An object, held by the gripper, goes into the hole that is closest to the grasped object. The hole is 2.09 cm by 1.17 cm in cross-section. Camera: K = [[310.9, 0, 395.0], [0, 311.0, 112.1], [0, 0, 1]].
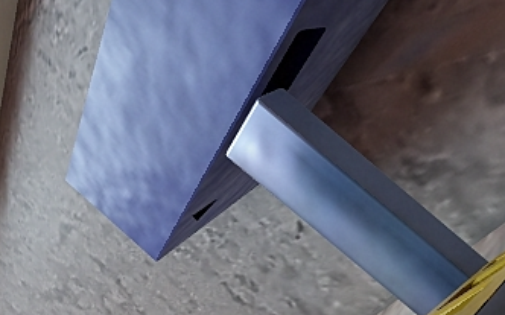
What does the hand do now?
Shift the object 14 mm up in the image and 5 mm away from the camera. Then push it straight in.
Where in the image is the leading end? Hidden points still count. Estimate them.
(252, 120)
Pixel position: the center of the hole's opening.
(292, 65)
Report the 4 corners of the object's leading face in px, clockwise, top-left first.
(256, 96), (282, 85), (249, 139), (222, 155)
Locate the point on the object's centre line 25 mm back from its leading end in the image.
(347, 200)
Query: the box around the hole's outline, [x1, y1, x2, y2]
[255, 26, 327, 104]
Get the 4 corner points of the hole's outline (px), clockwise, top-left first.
(299, 30), (327, 26), (287, 91), (255, 104)
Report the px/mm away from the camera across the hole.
1.6
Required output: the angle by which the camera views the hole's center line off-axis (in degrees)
70
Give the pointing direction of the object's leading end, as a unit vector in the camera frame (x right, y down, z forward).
[-0.76, -0.65, -0.02]
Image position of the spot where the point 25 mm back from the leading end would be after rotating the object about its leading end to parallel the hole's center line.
(345, 202)
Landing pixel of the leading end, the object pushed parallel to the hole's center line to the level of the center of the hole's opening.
(236, 106)
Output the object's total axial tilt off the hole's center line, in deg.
2
